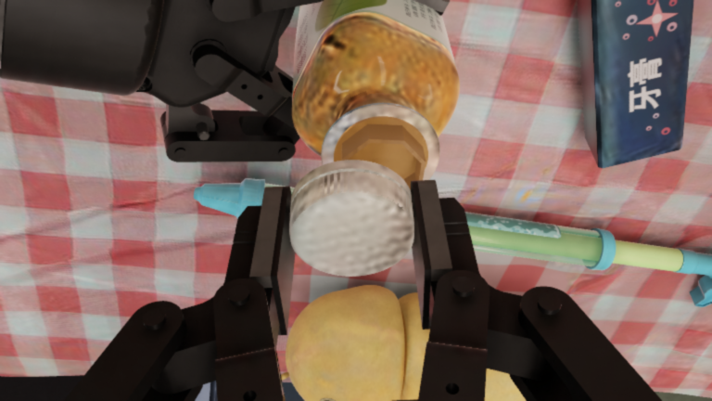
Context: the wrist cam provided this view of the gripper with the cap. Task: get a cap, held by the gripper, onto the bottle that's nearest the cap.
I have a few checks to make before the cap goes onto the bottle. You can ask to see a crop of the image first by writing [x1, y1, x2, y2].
[180, 0, 490, 310]
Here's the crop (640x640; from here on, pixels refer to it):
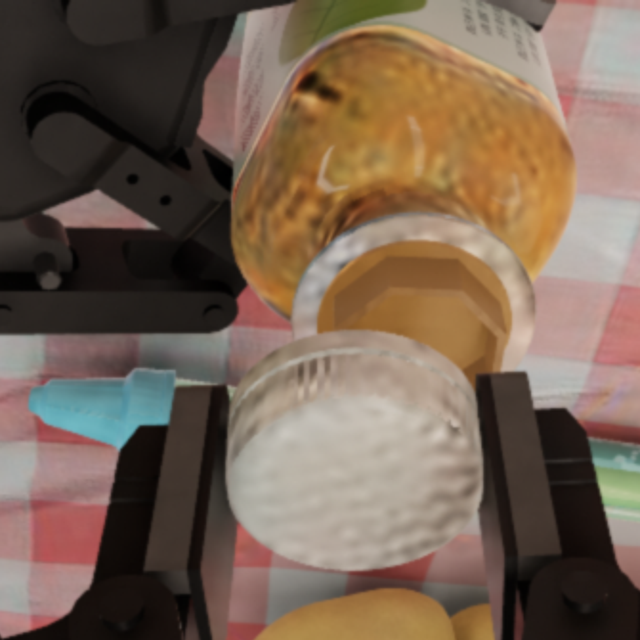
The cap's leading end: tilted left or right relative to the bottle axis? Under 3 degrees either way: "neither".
neither
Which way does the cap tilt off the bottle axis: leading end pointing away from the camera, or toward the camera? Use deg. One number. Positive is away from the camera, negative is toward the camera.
-7
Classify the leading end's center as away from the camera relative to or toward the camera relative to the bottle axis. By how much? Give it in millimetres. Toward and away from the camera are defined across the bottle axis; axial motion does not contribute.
Toward, 13 mm
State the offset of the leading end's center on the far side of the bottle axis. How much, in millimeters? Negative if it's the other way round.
-13
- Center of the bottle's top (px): [418, 360]
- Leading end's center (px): [354, 422]
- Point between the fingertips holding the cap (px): [354, 456]
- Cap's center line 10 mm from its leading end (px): [355, 475]
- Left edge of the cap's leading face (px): [229, 430]
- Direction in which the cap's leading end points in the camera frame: [-0.02, -0.71, 0.70]
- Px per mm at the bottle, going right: 6.0
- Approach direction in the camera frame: [-0.03, -0.63, 0.78]
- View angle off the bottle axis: 37 degrees
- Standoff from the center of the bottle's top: 31 mm
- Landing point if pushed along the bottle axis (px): [348, 301]
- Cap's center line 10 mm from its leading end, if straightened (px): [356, 469]
